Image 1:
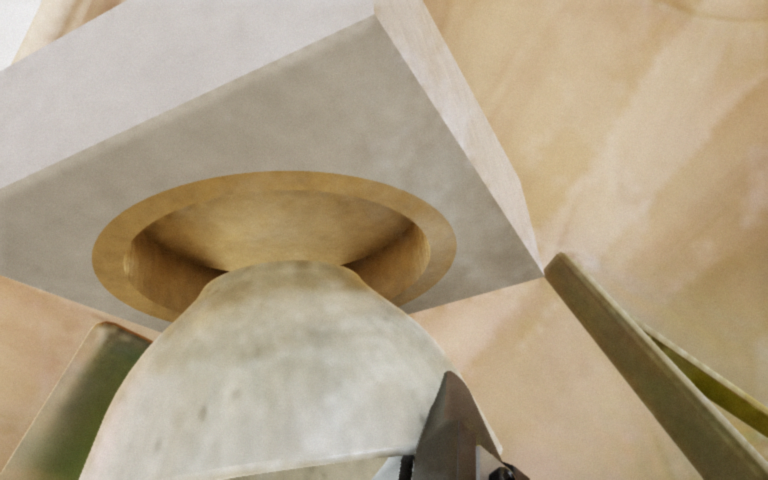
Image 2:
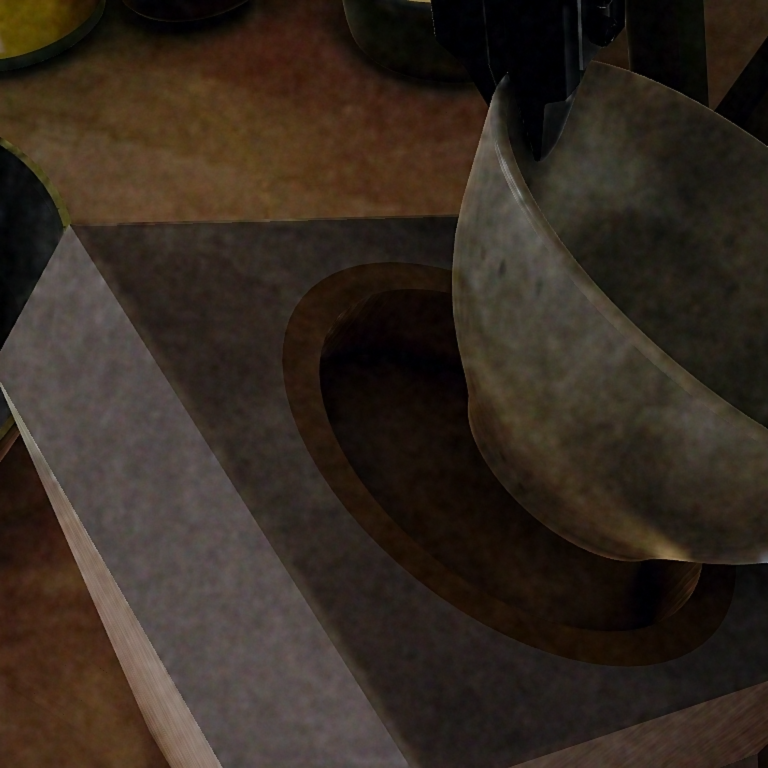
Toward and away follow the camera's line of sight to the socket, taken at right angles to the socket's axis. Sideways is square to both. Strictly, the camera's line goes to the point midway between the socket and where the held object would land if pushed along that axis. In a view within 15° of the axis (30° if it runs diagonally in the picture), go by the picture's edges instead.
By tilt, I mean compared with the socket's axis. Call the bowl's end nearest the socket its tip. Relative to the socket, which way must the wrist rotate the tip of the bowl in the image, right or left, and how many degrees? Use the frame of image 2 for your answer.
Right, 2 degrees
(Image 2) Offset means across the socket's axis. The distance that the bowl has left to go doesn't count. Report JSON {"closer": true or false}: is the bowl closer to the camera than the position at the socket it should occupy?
{"closer": false}
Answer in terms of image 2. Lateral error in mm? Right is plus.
10.0 mm
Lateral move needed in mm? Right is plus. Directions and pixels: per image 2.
-10.0 mm
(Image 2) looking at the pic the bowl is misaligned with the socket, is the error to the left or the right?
to the right
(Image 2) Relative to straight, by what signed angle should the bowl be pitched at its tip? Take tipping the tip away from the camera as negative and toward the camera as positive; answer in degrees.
-3°
